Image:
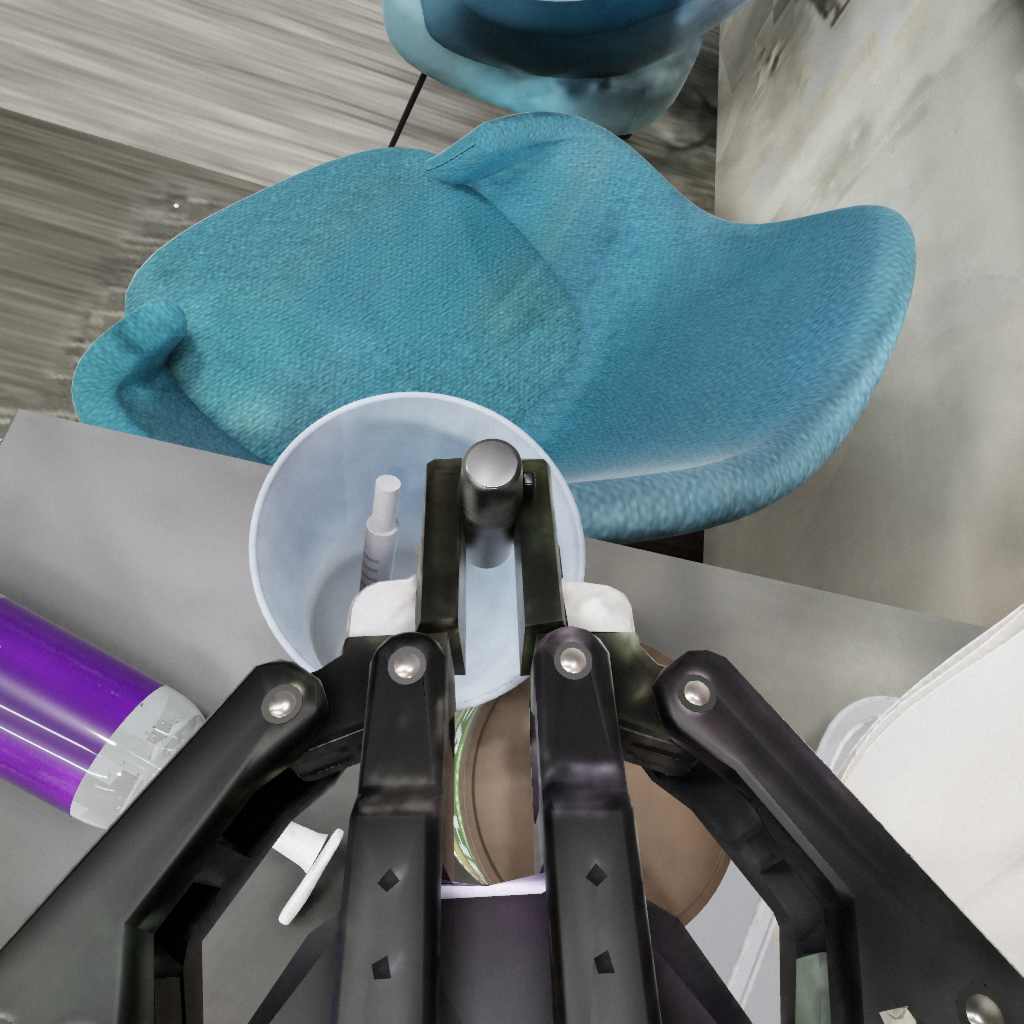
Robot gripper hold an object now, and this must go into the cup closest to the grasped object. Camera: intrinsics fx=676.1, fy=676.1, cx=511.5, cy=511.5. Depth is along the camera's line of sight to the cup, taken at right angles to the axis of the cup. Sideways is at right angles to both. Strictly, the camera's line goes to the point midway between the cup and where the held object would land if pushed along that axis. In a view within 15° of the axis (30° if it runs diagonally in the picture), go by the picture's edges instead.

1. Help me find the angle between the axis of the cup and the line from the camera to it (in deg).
19.2°
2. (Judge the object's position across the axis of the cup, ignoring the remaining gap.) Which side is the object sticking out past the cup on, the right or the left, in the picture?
right
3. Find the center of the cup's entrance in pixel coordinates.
[427, 539]
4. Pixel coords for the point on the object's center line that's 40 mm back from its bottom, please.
[490, 483]
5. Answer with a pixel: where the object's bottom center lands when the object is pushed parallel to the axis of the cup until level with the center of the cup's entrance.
[465, 572]
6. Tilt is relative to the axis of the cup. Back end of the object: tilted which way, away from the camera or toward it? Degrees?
Toward the camera, 7.3°
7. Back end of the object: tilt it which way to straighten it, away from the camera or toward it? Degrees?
Away from the camera, 7.3°
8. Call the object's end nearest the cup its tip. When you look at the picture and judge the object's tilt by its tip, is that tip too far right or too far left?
The tip is too far right.
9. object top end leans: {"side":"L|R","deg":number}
{"side":"L","deg":8.7}
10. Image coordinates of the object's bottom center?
[486, 543]
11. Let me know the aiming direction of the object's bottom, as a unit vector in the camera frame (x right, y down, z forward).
[-0.05, 0.31, 0.95]
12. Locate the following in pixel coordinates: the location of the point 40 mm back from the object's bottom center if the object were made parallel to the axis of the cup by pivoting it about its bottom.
[533, 476]
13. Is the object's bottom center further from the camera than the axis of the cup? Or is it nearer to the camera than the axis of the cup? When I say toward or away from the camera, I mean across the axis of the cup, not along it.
Nearer
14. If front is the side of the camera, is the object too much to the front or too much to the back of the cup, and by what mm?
Too much to the front, 2.9 mm.
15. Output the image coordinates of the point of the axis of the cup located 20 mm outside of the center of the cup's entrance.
[438, 514]
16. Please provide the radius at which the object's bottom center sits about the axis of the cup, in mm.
13.6 mm
